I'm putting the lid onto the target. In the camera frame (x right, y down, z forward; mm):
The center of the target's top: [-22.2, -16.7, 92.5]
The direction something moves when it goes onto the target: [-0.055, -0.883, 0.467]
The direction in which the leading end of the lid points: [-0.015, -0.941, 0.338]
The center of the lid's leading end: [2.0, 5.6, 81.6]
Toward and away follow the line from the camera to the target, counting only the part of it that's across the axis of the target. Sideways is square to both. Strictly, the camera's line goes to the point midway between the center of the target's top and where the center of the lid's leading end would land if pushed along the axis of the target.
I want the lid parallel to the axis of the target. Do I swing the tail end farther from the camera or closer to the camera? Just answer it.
Closer
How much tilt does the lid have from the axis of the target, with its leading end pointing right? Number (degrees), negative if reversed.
+1
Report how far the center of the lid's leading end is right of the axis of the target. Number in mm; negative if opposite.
+22.7
